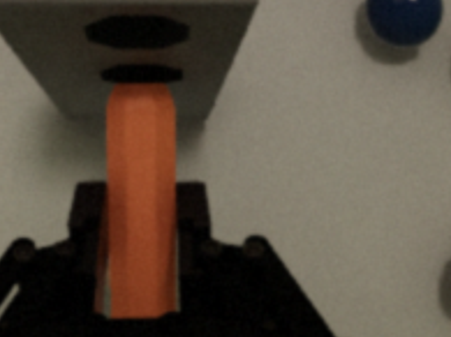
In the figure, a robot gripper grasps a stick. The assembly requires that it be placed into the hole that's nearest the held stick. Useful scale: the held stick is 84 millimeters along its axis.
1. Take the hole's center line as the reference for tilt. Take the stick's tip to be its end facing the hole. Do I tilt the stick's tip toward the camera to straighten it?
No.
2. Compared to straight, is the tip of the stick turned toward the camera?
Yes
